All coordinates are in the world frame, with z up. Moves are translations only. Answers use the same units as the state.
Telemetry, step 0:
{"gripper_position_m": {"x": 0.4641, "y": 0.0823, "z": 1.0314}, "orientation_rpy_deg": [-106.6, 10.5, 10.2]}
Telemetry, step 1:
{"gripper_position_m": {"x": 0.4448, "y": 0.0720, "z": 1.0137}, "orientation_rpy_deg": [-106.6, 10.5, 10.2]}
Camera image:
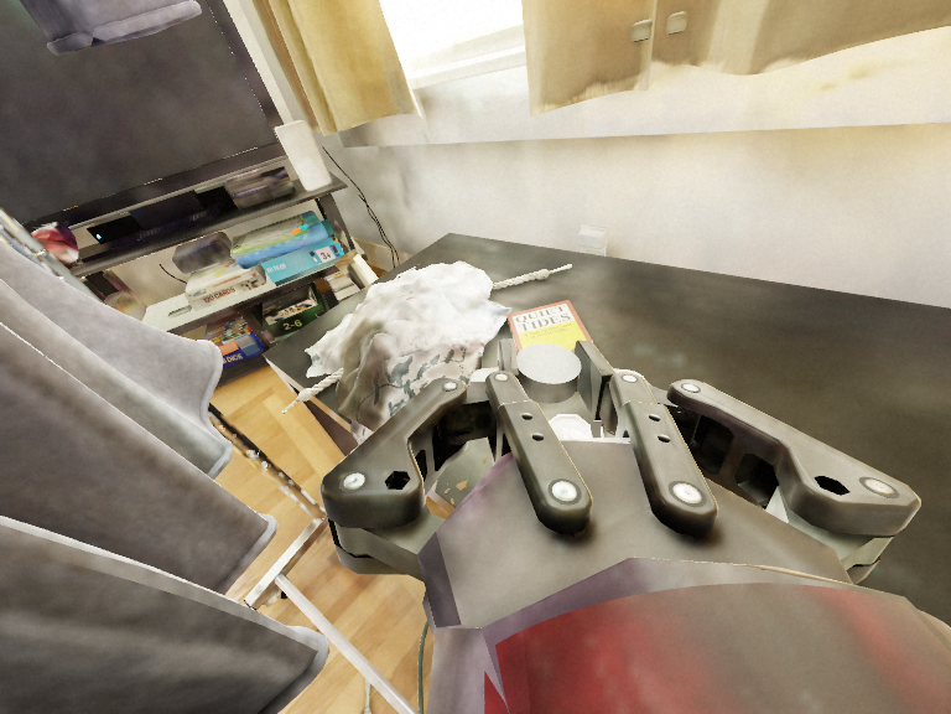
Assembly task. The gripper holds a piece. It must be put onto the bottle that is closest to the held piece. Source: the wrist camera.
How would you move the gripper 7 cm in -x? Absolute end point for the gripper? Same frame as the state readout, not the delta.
{"x": 0.3748, "y": 0.0720, "z": 1.0137}
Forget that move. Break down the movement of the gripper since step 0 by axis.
{"x": -0.0193, "y": -0.0103, "z": -0.0177}
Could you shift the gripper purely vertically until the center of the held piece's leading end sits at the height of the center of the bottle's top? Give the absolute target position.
{"x": 0.4448, "y": 0.0720, "z": 0.9811}
